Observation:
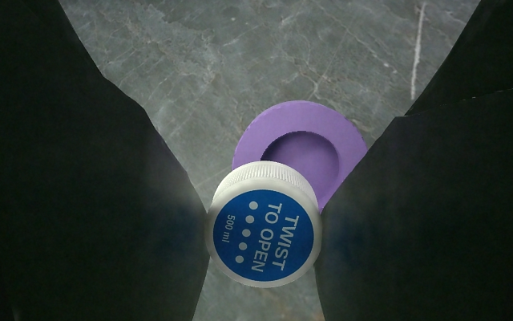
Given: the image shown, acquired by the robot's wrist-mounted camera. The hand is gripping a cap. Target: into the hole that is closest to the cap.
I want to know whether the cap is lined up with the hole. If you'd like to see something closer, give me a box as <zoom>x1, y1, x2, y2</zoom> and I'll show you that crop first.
<zoom>140, 51, 410, 321</zoom>
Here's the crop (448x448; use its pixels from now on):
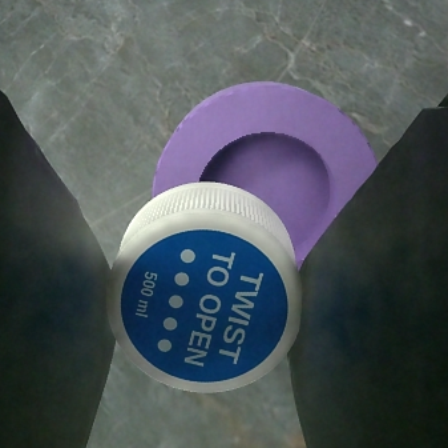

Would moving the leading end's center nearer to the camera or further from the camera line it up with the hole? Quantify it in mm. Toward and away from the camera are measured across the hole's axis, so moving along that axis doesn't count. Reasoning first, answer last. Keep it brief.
Leading end at (206, 266), hole at (266, 202)
Gap along the axis ≈ 34.5 mm
Pushed straight in, it lands at (210, 212)
Its miss has a component of 4.2 px further from the camera
Scale that way ≈ 4.12 px/mm
Offset = 4.2 / 4.12 = 1.0 mm
Answer: Nearer, 1.0 mm

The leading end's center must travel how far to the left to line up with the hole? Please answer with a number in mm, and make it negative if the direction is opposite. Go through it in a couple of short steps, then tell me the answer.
Leading end at (206, 266), hole at (266, 202)
Gap along the axis ≈ 34.5 mm
Pushed straight in, it lands at (210, 212)
Its miss has a component of 56.2 px to the left
Scale that way ≈ 4.27 px/mm
Offset = 56.2 / 4.27 = 13.2 mm
Answer: -13.2
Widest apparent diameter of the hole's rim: 142 px
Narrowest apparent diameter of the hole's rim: 136 px
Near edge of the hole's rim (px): (260, 132)
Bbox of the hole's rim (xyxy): [196, 132, 337, 268]
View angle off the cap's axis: 23 degrees
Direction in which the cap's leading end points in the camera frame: [0.05, -0.25, 0.97]
